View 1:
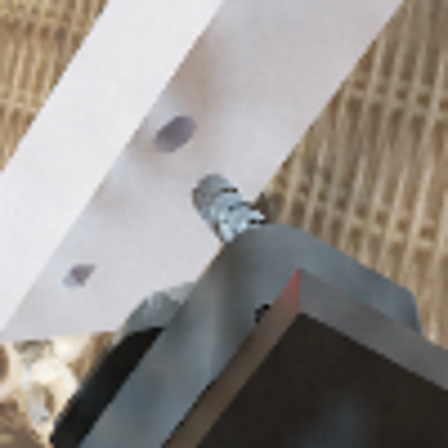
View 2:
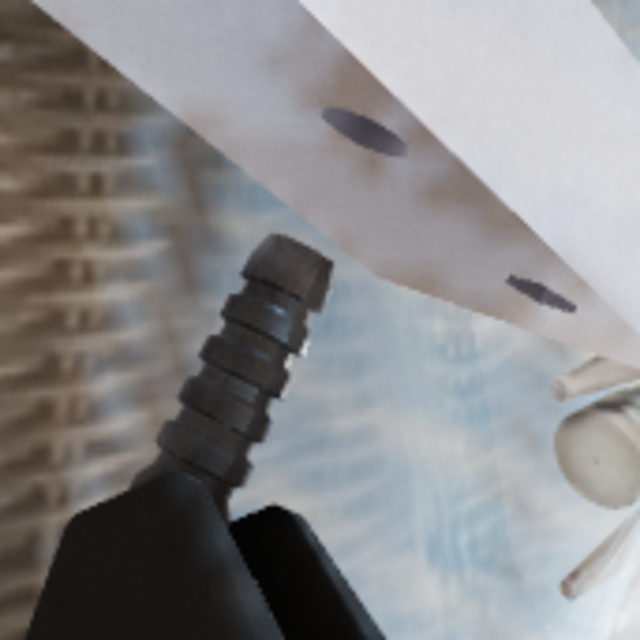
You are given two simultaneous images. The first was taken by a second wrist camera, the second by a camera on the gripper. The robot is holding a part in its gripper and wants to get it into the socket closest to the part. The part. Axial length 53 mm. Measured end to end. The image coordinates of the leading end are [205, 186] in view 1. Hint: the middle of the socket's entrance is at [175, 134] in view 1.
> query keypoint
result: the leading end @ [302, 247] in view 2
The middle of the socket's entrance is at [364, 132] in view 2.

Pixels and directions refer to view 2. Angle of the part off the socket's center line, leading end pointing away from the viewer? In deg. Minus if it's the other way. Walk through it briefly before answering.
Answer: If it were straight, the part would be seen about 80° from end-on
It's seen about 79° from end-on
Its rear end leans 80 - 79 = 1° toward the viewer, so its leading end points away from the viewer
Answer: 1

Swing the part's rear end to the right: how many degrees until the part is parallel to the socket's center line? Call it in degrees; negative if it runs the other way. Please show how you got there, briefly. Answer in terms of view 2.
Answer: Leading end at [302, 247]
20 mm back along its center line: [215, 430]
If it were straight, that would be at [206, 425]
The difference has a component of 10.0 px to the right
At about 10.62 px/mm, that's 10.0 / 10.62 = 0.9 mm
Its rear end leans asin(0.9 / 20) = 3° that way, so its leading end points to the left
Answer: -3

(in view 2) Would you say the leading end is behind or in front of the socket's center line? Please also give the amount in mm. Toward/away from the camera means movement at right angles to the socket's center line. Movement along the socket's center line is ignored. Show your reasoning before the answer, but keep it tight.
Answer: View 2: leading end at [302, 247], socket at [364, 132]
View 1: leading end at [205, 186], socket at [175, 134]
Let g be the gap along the axis, d the offset away from view 2's camera, and s the offset to the right in view 2
s ≈ 0.0 mm
In view 2 it looks 13.0 mm out along the axis: 0.96 g + 0.28 d = 13.0
In view 1 it looks -2.0 mm across the axis (right is positive): 0.96 d + 0.29 s = -2.0
Solving: g = 14.1 mm, d = -2.1 mm
Answer: in front, 2.1 mm
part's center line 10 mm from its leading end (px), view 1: [233, 220]
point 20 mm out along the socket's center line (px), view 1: [231, 201]
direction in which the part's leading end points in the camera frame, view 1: [-0.60, -0.65, 0.47]
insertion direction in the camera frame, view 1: [-0.62, -0.66, 0.42]
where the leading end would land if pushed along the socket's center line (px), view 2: [367, 127]
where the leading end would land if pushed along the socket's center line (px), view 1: [166, 139]
